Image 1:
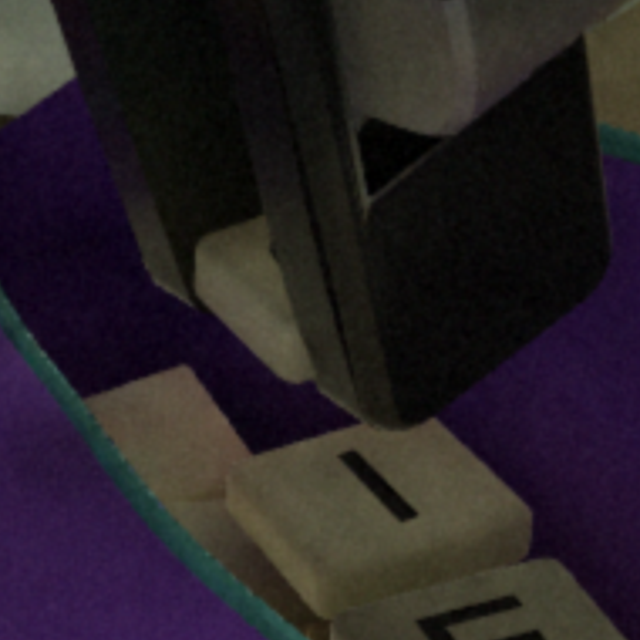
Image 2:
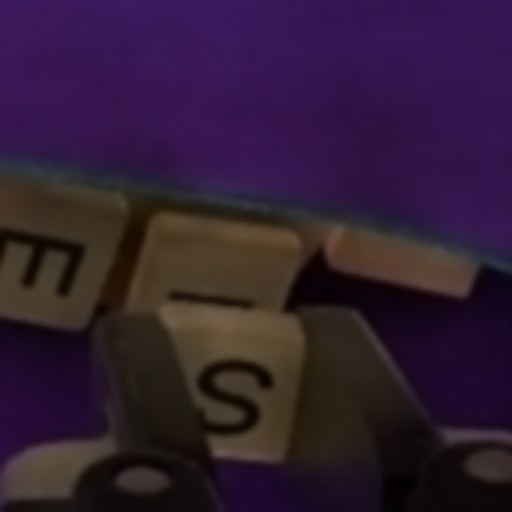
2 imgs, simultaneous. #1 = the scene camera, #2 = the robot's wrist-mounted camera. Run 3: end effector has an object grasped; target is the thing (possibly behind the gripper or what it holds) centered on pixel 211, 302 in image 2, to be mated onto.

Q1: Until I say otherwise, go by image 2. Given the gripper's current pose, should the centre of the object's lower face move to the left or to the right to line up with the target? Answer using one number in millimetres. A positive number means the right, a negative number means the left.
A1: 0.5
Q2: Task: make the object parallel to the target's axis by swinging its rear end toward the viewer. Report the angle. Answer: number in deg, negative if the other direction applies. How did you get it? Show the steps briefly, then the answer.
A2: If it were straight, the object would be seen about 41° from end-on
It's seen about 44° from end-on
Its rear end leans 44 - 41 = 3° away from the viewer, so its leading end points toward the viewer
=> 3
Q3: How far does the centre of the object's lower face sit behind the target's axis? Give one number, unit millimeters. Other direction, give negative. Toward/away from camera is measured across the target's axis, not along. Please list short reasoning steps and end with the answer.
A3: Image 2: leading end at (223,369), target at (211,302)
Image 1: leading end at (343,303), target at (376,484)
Let g be the gap along the axis, d the offset away from image 2's camera, and s the offset to the right in image 2
s ≈ -0.5 mm
In image 2 it looks 7.5 mm out along the axis: 0.62 g + 0.78 d = 7.5
In image 1 it looks 13.1 mm out along the axis: 0.83 g + 0.46 d + 0.32 s = 13.1
Solving: g = 19.0 mm, d = -5.5 mm
=> -5.5
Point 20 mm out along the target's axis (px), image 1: (382,258)
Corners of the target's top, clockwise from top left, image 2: (156,229), (307,250), (263,370), (120,352)
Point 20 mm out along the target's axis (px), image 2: (238,409)
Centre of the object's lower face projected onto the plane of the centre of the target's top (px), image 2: (199,268)
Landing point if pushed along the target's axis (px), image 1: (340,518)
